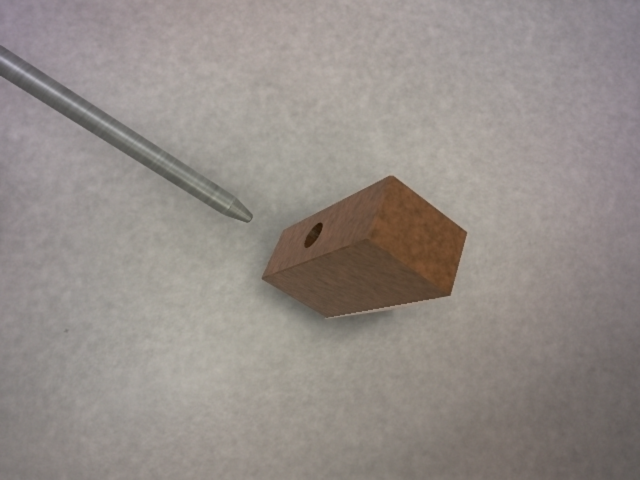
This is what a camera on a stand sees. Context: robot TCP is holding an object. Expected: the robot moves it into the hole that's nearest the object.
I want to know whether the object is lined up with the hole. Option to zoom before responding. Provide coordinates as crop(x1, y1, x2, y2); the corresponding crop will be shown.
crop(140, 90, 370, 320)
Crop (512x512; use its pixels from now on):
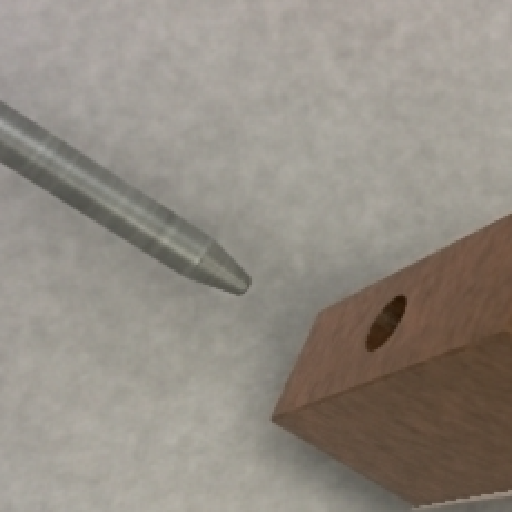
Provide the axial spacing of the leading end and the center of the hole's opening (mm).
17.1 mm
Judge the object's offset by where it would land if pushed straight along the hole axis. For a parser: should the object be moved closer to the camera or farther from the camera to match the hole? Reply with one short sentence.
It should be moved closer to the camera.
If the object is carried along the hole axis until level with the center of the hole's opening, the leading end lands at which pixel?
(355, 357)
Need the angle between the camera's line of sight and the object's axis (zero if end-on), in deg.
77°
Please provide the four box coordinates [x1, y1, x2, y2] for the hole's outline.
[365, 294, 406, 351]
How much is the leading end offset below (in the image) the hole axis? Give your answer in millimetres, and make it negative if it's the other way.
5.8
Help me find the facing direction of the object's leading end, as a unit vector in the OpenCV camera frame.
[0.78, 0.51, 0.36]
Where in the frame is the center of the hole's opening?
(385, 323)
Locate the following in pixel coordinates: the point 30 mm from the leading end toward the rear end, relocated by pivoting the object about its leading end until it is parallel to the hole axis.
(30, 149)
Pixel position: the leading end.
(246, 287)
